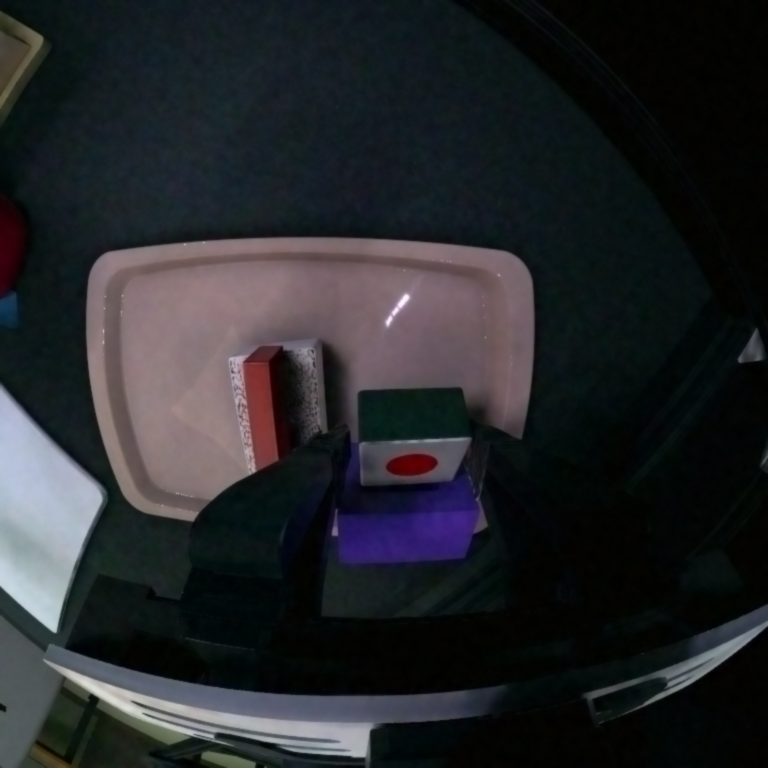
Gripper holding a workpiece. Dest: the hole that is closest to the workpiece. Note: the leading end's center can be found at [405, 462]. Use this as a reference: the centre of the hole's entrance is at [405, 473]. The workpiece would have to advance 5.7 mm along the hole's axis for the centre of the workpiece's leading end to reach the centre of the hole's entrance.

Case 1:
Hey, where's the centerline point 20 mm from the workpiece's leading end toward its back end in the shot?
[408, 438]
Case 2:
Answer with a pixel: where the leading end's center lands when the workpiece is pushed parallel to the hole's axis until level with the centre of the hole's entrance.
[404, 472]
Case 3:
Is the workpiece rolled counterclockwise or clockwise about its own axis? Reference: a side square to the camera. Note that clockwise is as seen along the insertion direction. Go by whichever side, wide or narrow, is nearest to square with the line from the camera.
counterclockwise
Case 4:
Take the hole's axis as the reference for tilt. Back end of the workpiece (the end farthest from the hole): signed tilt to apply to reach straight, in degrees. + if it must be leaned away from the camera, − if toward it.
22°
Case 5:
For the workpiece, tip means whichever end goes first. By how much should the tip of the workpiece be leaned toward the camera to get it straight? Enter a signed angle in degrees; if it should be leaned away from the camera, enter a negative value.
22°
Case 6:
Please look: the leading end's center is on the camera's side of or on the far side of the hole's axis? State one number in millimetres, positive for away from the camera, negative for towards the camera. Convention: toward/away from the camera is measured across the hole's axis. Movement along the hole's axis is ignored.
0.3
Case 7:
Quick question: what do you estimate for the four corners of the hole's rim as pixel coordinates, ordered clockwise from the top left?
[358, 456], [444, 455], [454, 489], [359, 492]
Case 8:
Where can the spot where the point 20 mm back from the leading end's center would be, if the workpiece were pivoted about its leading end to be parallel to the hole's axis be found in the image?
[409, 422]
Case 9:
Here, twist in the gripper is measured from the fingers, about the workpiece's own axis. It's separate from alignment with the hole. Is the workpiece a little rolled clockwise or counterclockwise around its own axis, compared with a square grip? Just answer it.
counterclockwise
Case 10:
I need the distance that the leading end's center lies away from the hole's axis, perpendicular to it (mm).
0.5
